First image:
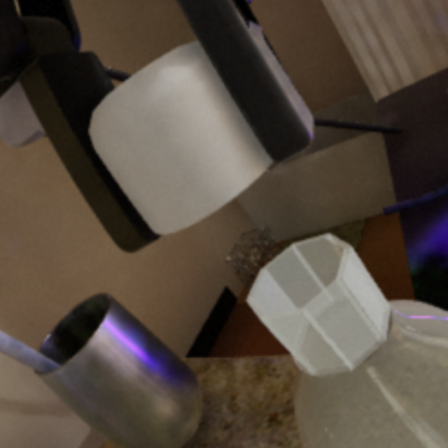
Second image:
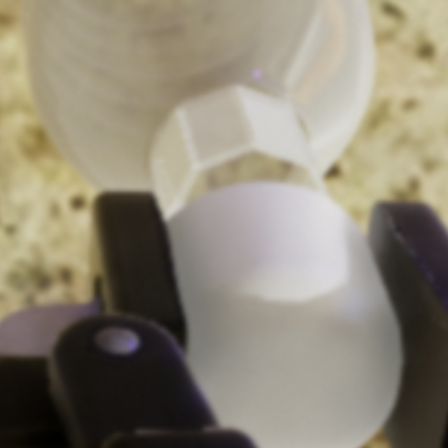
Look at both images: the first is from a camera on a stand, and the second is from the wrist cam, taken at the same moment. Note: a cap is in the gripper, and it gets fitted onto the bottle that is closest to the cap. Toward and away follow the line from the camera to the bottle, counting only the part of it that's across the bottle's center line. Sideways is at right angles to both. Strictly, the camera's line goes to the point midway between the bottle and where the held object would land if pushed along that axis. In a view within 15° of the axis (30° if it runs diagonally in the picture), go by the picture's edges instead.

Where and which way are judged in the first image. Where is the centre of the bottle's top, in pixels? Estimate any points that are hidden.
(296, 274)
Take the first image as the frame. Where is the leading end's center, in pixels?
(216, 183)
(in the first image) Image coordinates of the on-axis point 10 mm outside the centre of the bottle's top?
(268, 235)
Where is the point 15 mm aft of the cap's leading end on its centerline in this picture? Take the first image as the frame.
(169, 112)
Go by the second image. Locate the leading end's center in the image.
(253, 284)
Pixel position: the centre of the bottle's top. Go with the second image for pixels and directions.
(250, 217)
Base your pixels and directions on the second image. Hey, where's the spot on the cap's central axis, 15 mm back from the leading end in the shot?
(273, 353)
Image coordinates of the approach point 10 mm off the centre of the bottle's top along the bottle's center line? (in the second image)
(262, 255)
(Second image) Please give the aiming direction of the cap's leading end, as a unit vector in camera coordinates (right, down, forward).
[0.02, -0.52, 0.85]
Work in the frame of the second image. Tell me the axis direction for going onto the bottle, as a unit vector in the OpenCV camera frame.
[0.00, -0.53, 0.85]
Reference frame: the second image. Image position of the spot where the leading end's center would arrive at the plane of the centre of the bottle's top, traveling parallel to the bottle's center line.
(227, 196)
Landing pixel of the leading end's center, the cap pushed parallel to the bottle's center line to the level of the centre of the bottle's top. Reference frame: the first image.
(281, 272)
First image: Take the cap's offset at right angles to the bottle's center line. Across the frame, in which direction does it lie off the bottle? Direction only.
left
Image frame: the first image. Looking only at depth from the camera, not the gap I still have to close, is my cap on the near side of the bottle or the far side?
It's on the far side.
